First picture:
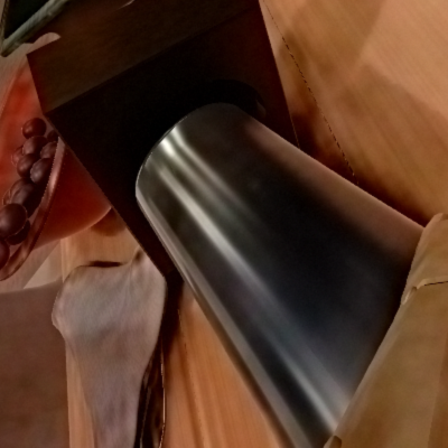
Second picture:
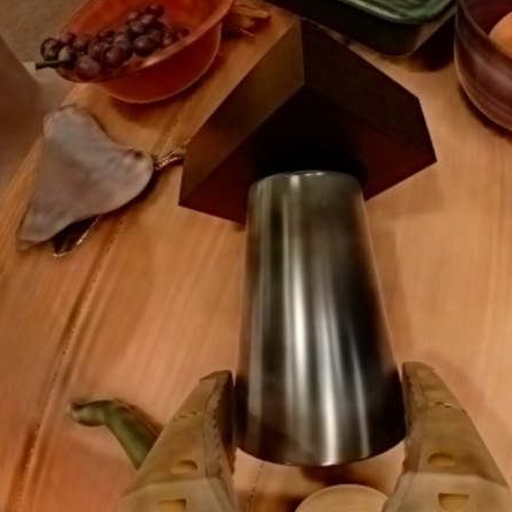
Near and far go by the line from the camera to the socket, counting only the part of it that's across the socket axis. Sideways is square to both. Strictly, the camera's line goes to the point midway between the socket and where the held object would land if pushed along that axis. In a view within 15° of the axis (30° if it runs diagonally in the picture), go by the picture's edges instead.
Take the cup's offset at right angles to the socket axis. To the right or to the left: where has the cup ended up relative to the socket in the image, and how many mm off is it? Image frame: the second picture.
To the left, 2.8 mm

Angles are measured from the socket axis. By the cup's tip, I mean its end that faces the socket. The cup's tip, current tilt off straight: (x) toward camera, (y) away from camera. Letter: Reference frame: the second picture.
x

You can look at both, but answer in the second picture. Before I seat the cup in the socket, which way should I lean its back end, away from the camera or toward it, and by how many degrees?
Toward the camera, by 15.3 degrees.

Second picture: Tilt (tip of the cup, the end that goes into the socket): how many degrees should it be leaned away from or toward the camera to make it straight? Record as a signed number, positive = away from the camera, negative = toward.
15.3°

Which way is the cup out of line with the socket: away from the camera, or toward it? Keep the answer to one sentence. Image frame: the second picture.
It is out of line toward the camera.
